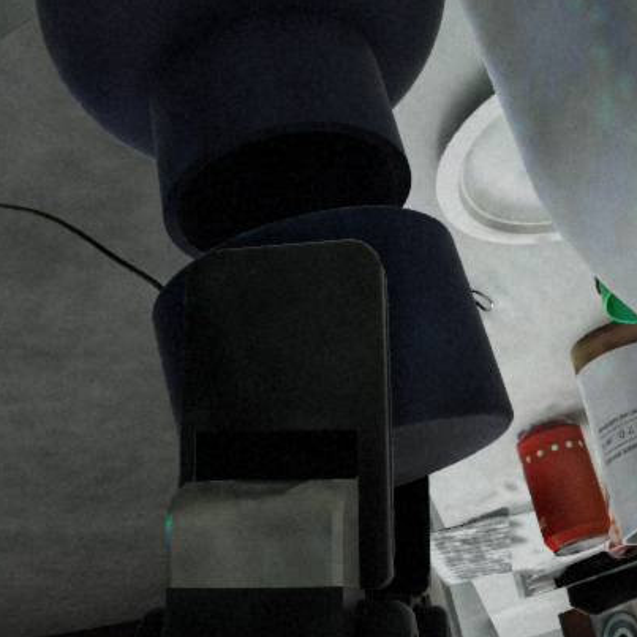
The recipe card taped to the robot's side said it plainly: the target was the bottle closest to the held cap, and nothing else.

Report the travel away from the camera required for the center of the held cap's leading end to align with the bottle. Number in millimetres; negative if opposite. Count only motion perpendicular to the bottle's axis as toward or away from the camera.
+0.4

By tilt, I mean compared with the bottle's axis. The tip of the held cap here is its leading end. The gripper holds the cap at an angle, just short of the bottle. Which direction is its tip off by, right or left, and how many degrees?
Left, 3 degrees

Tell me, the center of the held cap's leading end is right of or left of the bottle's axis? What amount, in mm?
left, 0.4 mm

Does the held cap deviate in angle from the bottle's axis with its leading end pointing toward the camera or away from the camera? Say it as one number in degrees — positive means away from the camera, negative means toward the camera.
-8

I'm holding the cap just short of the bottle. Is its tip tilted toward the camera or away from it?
Toward the camera.
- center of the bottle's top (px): (289, 204)
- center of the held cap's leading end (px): (303, 281)
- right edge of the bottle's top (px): (413, 177)
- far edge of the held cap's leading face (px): (313, 332)
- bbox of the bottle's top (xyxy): [163, 121, 412, 272]
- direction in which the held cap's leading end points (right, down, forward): [-0.27, -0.87, 0.42]
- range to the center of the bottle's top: 14.1 cm
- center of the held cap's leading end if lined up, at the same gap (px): (306, 282)
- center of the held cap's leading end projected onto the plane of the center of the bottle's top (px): (286, 203)
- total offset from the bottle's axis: 0.5 mm
